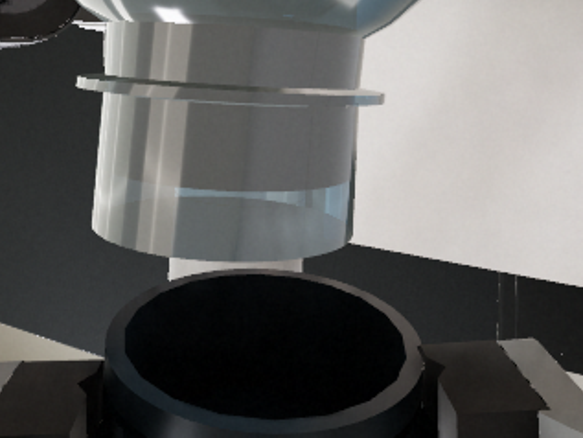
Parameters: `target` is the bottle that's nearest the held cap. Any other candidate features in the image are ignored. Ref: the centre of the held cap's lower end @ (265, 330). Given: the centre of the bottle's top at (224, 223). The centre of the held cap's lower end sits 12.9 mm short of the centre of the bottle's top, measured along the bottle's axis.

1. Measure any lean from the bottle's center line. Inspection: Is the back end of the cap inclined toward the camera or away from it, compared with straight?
The back end is inclined 6° away from the camera.

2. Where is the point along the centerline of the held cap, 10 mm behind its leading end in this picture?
(261, 410)

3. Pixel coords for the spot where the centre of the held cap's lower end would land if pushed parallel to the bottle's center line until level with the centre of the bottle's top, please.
(272, 225)
